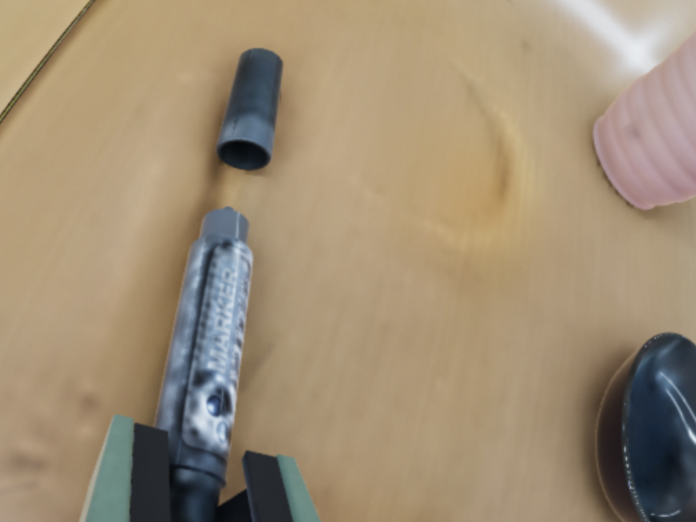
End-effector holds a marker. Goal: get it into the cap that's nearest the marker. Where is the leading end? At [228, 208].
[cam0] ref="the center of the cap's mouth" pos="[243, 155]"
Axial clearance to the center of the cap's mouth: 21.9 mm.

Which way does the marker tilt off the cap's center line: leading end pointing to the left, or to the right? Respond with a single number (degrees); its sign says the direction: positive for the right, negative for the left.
-1

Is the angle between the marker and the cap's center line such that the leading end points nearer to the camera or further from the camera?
Further

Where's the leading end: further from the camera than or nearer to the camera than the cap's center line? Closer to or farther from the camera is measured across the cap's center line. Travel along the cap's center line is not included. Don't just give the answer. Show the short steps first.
Leading end at [228, 208], cap at [243, 155]
Gap along the axis ≈ 21.9 mm
Pushed straight in, it lands at [239, 151]
Its miss has a component of 3.1 px nearer to the camera
Scale that way ≈ 1.68 px/mm
Offset = 3.1 / 1.68 = 1.8 mm
Answer: Nearer

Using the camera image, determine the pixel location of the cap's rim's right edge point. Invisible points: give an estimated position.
[267, 159]

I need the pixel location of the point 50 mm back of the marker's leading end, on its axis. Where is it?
[206, 343]

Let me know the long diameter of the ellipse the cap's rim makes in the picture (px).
48 px

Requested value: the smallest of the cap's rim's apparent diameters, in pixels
27 px

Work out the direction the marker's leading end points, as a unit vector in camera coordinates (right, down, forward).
[0.10, -0.75, 0.65]

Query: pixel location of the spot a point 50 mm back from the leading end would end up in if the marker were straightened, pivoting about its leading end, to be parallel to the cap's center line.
[200, 360]
